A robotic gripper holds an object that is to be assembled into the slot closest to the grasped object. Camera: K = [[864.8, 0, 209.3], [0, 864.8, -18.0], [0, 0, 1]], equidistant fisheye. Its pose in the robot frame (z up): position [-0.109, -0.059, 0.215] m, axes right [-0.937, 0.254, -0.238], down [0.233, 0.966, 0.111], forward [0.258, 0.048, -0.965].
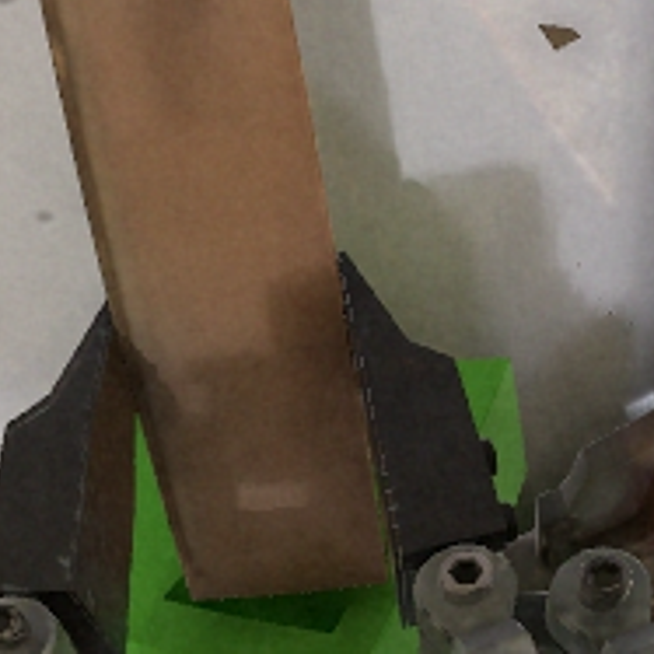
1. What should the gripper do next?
Tilt the object's back end 4° left, pivoting on its leading end. Roll it 26° clockwise, as seen from its back end. Shift the object 7 mm left and 2 mm away from the camera. Then push it straight in.

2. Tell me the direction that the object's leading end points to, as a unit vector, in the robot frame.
[0.06, 1.00, 0.03]

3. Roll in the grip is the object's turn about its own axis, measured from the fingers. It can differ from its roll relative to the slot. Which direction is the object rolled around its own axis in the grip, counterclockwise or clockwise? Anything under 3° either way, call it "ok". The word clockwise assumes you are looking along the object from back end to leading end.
ok

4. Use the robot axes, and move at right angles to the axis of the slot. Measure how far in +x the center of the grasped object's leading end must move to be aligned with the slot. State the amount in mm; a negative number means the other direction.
7

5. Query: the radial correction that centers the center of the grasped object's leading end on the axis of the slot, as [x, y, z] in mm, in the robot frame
[7.1, 0.0, 0.9]

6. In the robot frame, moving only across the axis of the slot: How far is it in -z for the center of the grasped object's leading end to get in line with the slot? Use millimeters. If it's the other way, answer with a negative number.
-1

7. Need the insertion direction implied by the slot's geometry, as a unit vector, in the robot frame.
[0.00, 1.00, 0.00]
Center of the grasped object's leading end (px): [290, 580]
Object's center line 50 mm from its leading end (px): [239, 345]
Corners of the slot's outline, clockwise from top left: [188, 566], [355, 594], [332, 633], [161, 599]
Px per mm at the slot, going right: 5.6
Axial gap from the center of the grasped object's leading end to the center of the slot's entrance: 4 mm
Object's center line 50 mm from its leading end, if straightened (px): [218, 350]
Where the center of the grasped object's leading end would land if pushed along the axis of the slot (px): [294, 594]
